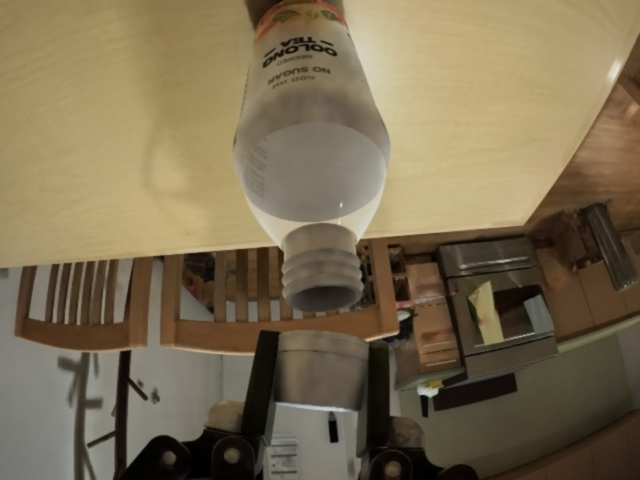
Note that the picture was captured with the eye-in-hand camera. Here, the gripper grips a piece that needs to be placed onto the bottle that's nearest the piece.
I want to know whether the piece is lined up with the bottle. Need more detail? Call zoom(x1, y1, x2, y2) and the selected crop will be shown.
zoom(260, 250, 480, 470)
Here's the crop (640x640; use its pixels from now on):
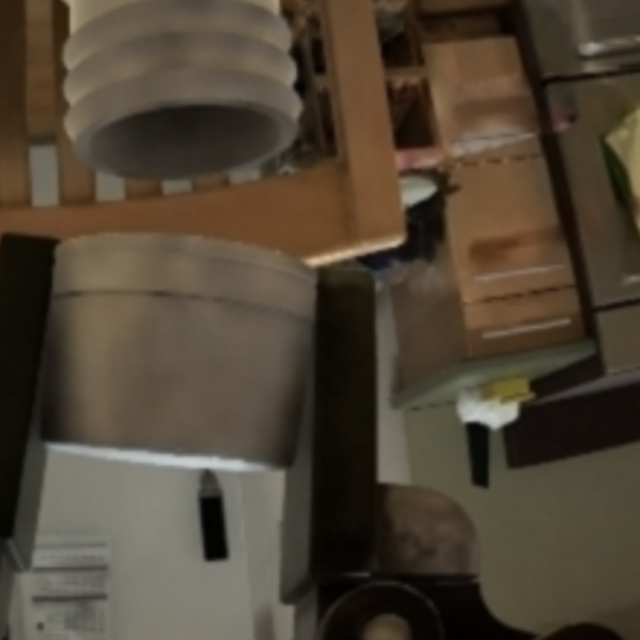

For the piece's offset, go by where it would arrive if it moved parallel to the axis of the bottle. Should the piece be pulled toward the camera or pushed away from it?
pulled

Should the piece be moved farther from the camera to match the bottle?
No

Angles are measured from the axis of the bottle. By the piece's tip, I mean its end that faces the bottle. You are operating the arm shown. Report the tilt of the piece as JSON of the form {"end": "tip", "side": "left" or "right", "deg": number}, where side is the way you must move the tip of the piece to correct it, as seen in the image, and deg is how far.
{"end": "tip", "side": "left", "deg": 10}
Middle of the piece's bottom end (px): (185, 270)
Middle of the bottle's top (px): (185, 144)
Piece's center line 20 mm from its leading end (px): (169, 433)
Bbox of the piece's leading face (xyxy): [50, 231, 321, 300]
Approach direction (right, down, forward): [-0.07, -0.85, 0.52]
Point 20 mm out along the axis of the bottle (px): (200, 320)
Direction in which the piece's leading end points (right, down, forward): [0.10, -0.85, 0.52]
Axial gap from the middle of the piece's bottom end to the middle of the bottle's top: 11.1 mm
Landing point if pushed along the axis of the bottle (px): (178, 185)
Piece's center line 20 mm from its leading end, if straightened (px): (198, 433)
